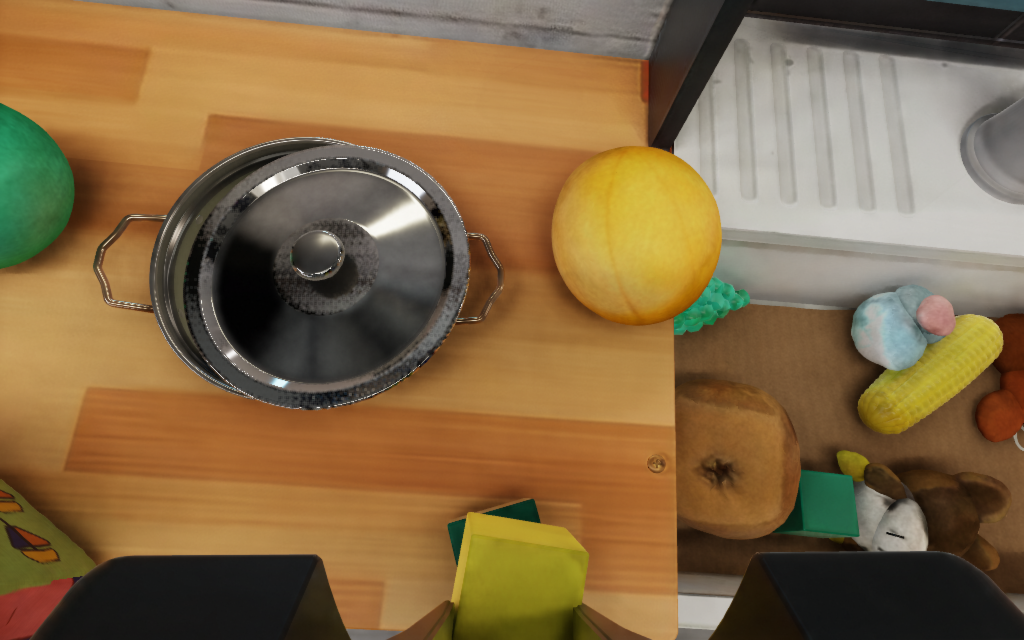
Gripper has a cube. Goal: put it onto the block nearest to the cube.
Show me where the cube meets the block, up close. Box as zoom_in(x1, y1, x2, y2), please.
zoom_in(380, 390, 630, 640)
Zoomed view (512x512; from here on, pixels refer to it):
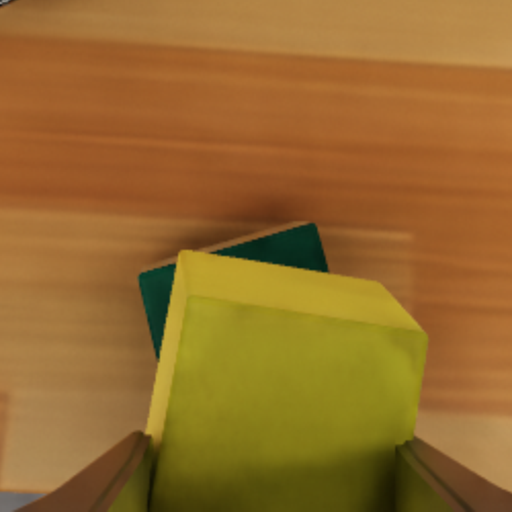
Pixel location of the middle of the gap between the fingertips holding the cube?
(260, 460)
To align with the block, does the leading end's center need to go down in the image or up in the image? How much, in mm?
up, 2 mm
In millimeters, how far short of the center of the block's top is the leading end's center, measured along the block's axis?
Unclear from nearly end-on: probably 0 to 19 mm. A side view would settle it.
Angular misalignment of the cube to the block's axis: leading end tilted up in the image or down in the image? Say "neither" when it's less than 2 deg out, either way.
up
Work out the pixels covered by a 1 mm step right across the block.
6.5
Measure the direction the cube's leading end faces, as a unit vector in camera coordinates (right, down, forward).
[-0.11, 0.13, 0.99]
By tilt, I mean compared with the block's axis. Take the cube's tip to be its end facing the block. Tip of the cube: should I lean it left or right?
Right.
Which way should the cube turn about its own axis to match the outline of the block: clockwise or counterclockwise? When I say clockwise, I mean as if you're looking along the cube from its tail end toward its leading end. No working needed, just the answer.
counterclockwise
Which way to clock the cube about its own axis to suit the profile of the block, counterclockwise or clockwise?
counterclockwise
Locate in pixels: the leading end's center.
(262, 371)
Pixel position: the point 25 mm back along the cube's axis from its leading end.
(284, 434)
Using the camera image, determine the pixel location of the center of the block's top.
(251, 343)
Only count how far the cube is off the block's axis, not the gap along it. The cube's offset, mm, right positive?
1 mm
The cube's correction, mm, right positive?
-1 mm
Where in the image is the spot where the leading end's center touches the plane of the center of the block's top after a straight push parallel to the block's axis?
(256, 359)
